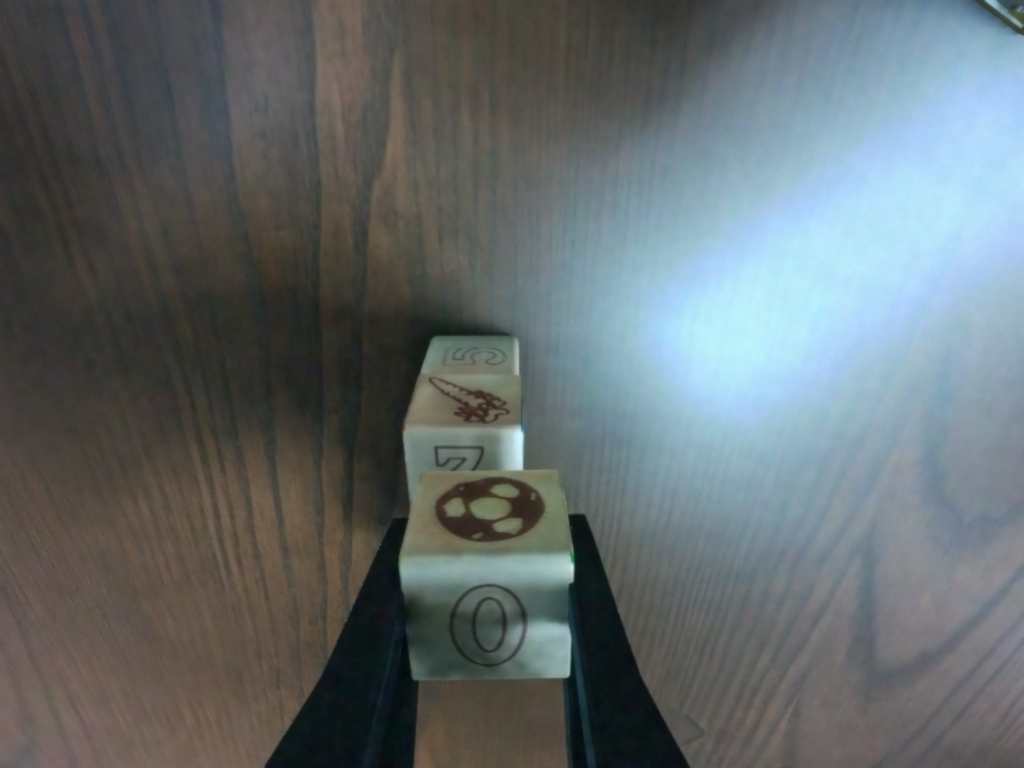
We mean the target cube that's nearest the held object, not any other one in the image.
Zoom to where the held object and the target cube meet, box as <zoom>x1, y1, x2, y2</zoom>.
<zoom>310, 370, 670, 730</zoom>
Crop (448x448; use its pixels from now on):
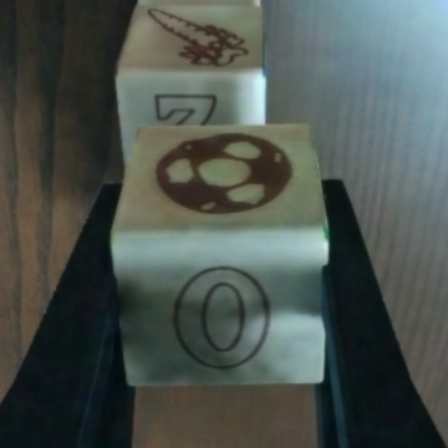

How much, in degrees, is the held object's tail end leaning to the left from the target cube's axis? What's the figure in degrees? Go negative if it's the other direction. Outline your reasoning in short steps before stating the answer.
Leading end at (227, 190)
20 mm back along its center line: (224, 269)
If it were straight, that would be at (222, 277)
The difference has a component of 1.0 px to the right
At about 6.28 px/mm, that's 1.0 / 6.28 = 0.2 mm
Its tail end leans asin(0.2 / 20) = 1° that way, so its leading end points to the left
=> -1

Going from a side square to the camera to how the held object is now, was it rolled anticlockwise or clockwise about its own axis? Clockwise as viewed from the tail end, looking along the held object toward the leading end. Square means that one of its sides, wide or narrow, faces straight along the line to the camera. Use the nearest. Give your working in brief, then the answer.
Across its leading end, its midline runs from (144, 191) to (309, 189)
Square to the camera, that would run from (144, 188) to (309, 192)
So it's rolled about 3° anticlockwise
=> Anticlockwise

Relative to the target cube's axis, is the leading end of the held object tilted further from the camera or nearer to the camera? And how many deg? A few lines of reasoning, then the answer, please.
If it were straight, the held object would be seen about 42° from end-on
It's seen about 37° from end-on
Its tail end leans 42 - 37 = 5° nearer to the camera, so its leading end points further from the camera
=> Further, 5 degrees

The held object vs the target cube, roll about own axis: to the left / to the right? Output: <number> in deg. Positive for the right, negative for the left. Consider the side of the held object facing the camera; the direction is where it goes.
-1

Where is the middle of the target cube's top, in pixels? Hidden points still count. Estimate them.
(192, 132)

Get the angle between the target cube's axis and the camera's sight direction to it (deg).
38 degrees

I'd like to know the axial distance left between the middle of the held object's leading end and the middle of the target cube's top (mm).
17.1 mm

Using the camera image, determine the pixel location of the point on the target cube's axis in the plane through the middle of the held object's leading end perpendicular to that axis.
(184, 189)

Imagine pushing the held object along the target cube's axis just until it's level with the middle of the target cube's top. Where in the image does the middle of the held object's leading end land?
(230, 132)

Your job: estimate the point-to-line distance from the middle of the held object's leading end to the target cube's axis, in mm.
7.8 mm

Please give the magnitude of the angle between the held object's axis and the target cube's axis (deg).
5 degrees
